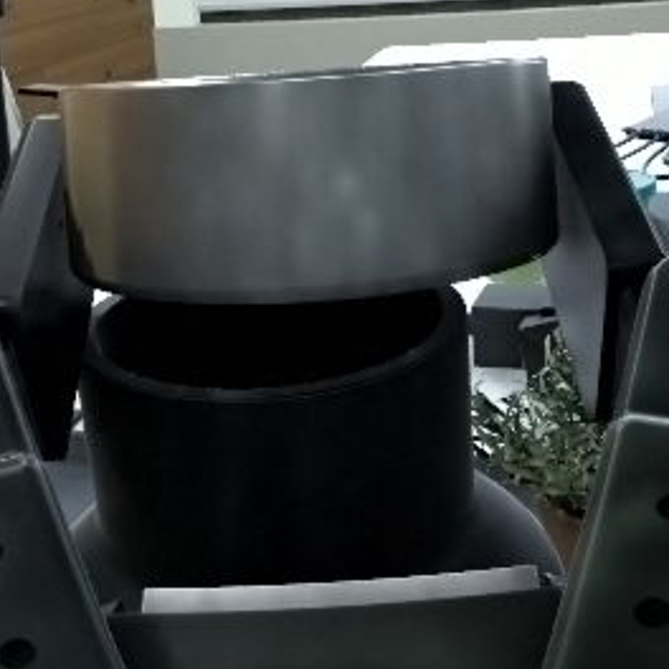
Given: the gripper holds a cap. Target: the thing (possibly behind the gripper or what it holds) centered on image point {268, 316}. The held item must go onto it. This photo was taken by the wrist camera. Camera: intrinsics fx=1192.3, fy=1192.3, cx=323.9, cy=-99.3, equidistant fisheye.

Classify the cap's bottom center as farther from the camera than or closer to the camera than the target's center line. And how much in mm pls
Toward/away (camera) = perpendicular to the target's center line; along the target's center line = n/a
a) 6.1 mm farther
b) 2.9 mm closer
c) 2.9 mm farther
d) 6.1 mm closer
d

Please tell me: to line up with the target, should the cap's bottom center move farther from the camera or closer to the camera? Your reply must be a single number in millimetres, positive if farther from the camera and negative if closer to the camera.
6.1

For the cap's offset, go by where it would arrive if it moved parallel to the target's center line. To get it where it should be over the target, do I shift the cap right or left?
left

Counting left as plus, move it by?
6.2 mm

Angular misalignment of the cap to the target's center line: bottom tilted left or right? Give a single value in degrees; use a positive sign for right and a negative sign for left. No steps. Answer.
-1

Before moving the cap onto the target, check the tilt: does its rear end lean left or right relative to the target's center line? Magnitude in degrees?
1° right

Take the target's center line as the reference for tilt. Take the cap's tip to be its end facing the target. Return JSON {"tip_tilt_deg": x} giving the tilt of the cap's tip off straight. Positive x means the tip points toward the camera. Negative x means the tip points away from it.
{"tip_tilt_deg": 10}

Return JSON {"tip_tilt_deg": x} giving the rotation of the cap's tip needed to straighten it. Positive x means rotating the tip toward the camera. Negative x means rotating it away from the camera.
{"tip_tilt_deg": -10}

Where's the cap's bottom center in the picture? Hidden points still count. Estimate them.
(316, 261)

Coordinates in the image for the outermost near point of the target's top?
(270, 399)

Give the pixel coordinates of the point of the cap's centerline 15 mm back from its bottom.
(307, 133)

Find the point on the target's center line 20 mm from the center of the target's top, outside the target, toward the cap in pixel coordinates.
(254, 160)

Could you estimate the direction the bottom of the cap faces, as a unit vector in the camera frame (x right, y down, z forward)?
[0.07, 0.99, -0.15]

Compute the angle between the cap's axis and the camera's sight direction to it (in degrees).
82

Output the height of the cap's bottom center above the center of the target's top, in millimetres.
8.7

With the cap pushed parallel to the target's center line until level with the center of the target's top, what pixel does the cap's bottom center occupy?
(321, 330)
